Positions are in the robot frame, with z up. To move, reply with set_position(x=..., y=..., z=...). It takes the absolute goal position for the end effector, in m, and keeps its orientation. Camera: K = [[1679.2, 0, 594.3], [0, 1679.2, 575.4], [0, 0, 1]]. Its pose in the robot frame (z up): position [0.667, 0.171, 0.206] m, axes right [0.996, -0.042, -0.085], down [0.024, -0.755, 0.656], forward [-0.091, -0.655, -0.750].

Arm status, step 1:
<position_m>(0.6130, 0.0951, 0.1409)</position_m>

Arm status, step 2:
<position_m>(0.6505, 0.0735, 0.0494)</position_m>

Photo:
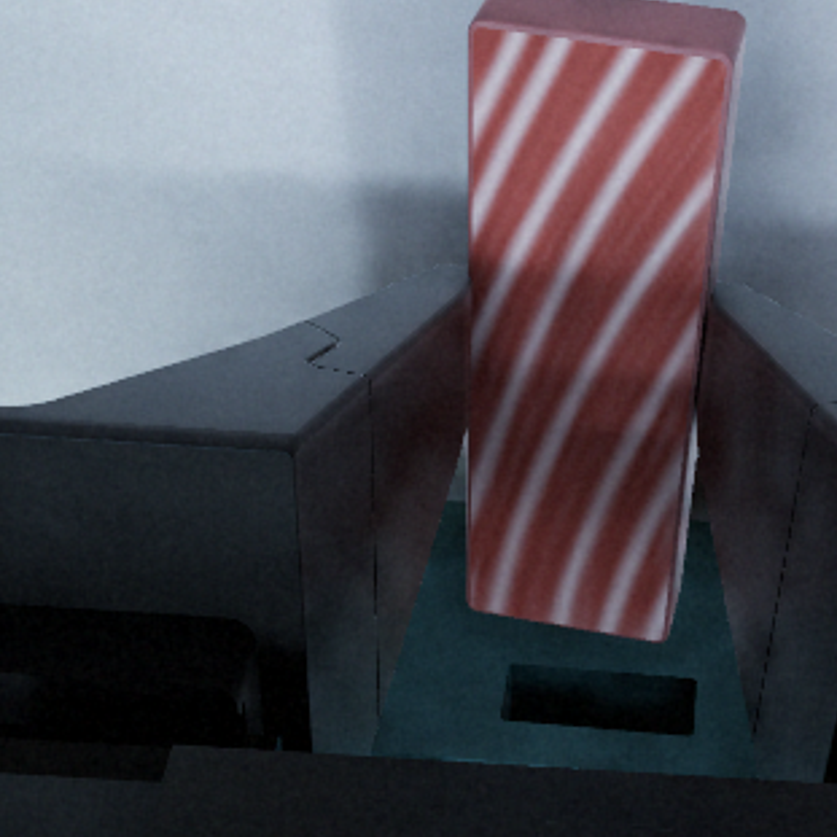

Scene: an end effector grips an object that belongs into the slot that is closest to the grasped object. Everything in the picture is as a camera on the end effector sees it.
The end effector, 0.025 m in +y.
set_position(x=0.6505, y=0.0985, z=0.0494)
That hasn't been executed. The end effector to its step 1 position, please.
set_position(x=0.6130, y=0.0951, z=0.1409)
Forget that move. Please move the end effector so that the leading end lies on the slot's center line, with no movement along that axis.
set_position(x=0.6540, y=0.0732, z=0.0437)
